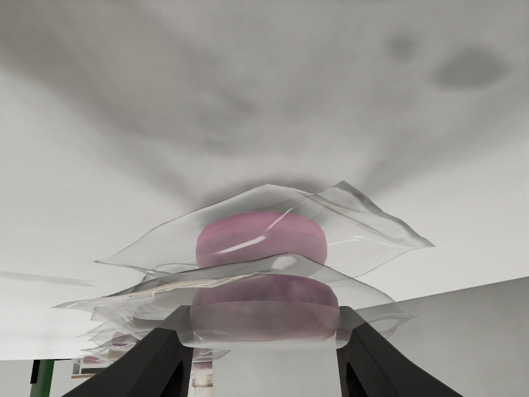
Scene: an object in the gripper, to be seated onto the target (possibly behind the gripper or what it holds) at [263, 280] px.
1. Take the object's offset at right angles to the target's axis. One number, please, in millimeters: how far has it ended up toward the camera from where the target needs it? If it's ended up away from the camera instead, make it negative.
+7 mm
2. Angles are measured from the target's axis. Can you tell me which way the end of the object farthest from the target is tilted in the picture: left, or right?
Left
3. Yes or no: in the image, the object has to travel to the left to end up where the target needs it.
Yes
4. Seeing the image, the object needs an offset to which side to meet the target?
The left
